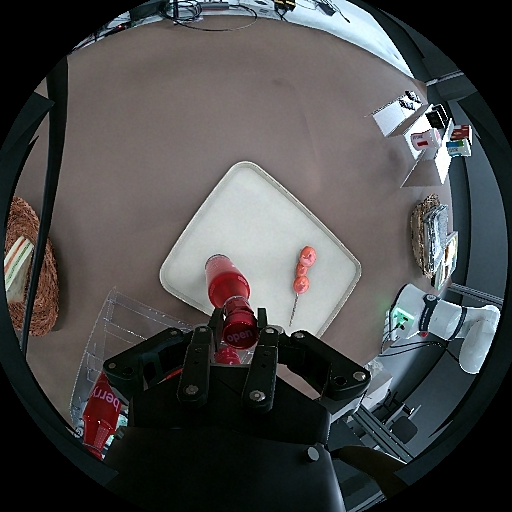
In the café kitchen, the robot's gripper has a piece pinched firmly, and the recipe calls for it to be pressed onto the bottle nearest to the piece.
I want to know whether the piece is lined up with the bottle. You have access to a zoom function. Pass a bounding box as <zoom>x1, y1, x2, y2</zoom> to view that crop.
<zoom>200, 280, 300, 380</zoom>
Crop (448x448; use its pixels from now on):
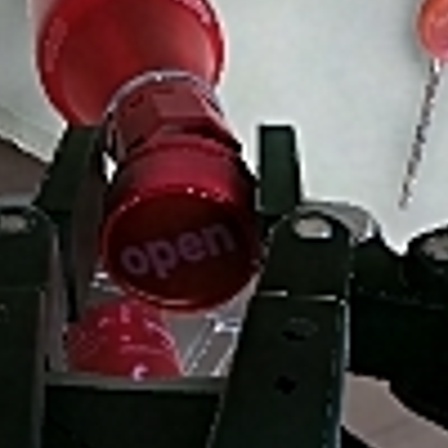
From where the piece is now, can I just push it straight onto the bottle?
No. Tilt the piece's tail end 14° right and 6° farther from the camera, pivoting on its leading end. Shift the piece 2.6 mm right and 4.3 mm closer to the camera. Then slide it straight on.
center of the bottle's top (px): (183, 170)
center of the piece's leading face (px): (183, 203)
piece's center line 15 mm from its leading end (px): (179, 246)
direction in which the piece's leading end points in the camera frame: [-0.02, -0.16, 0.99]
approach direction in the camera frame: [-0.29, -0.17, 0.94]
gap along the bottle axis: 4.3 mm
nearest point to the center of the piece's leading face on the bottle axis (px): (188, 180)
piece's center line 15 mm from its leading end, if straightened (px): (202, 246)
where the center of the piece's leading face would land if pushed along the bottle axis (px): (178, 192)
